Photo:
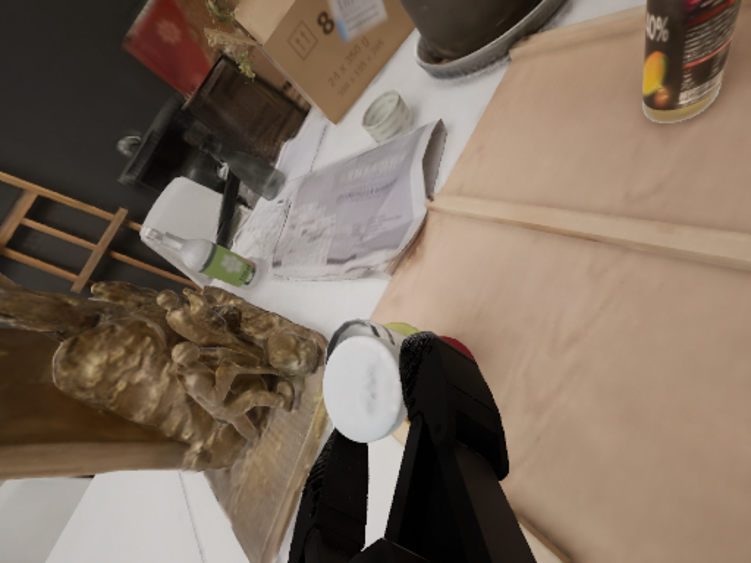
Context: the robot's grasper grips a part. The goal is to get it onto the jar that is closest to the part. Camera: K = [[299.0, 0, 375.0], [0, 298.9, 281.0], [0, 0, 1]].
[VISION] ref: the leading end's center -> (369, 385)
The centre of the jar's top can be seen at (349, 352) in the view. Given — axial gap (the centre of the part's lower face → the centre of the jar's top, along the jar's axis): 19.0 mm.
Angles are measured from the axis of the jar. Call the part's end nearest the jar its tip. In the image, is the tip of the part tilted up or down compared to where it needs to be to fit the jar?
up

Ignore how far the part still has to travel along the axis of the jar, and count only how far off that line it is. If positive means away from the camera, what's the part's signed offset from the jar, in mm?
-42 mm

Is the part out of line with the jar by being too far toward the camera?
Yes

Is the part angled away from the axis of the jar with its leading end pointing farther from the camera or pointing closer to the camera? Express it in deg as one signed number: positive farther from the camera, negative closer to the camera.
3

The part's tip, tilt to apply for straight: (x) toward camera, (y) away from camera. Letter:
x

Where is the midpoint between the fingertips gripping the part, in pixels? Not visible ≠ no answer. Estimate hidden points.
(382, 372)

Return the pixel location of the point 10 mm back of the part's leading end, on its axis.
(358, 386)

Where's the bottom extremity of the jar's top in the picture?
(339, 388)

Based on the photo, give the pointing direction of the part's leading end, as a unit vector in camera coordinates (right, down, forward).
[0.59, 0.19, 0.78]

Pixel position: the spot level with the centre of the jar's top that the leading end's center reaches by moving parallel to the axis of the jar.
(386, 389)
